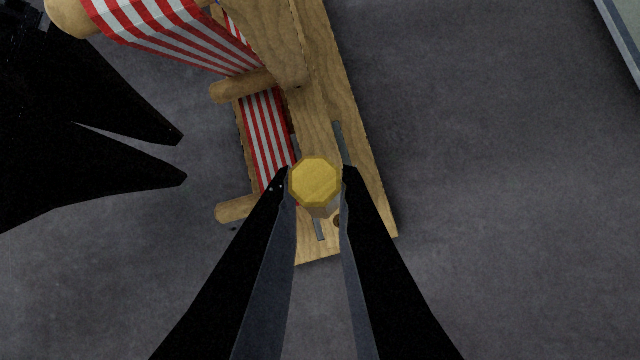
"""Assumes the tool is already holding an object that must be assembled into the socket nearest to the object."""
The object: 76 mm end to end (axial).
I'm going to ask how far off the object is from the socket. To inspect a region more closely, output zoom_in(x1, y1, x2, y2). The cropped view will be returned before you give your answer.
zoom_in(290, 170, 390, 270)
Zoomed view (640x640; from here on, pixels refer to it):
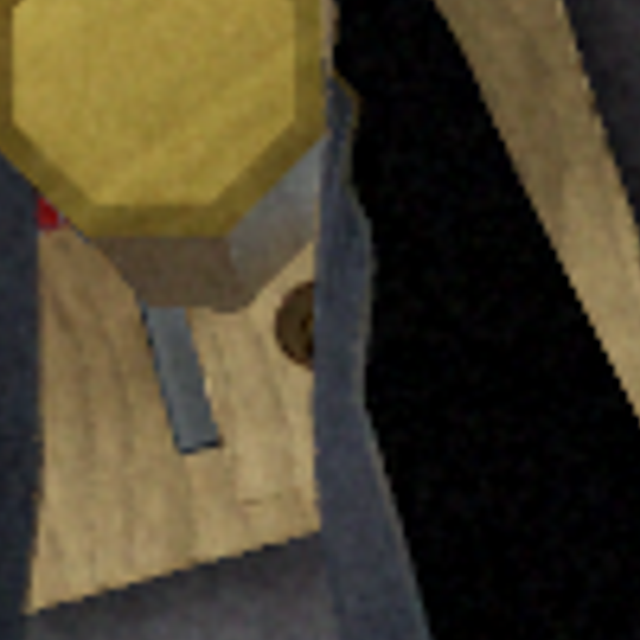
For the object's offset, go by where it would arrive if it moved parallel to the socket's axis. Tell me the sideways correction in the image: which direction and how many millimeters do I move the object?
Right, 5.1 mm
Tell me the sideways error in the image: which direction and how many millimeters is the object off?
Left, 5.1 mm
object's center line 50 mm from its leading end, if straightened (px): (122, 193)
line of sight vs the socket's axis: 4 degrees
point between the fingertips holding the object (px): (173, 52)
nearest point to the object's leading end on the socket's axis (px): (296, 303)
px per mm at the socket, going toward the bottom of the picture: 11.6
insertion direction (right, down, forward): [0.11, 0.18, 0.98]
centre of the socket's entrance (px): (318, 324)
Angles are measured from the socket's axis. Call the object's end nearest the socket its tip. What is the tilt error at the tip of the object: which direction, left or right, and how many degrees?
Left, 4°
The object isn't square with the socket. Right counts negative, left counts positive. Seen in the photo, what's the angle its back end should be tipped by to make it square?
4°
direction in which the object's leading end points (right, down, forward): [0.05, 0.20, 0.98]
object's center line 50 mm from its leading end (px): (191, 172)
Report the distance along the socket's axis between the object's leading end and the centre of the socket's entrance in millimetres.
Can't tell exactly from nearly end-on: roughly 20 to 38 mm. A side view would settle it.
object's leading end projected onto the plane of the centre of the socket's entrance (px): (260, 299)
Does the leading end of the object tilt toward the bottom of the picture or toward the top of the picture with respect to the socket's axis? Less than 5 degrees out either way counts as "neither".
neither
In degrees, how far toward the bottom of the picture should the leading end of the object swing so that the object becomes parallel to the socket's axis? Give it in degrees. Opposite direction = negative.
-1
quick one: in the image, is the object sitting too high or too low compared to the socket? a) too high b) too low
a
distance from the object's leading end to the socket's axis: 5.5 mm
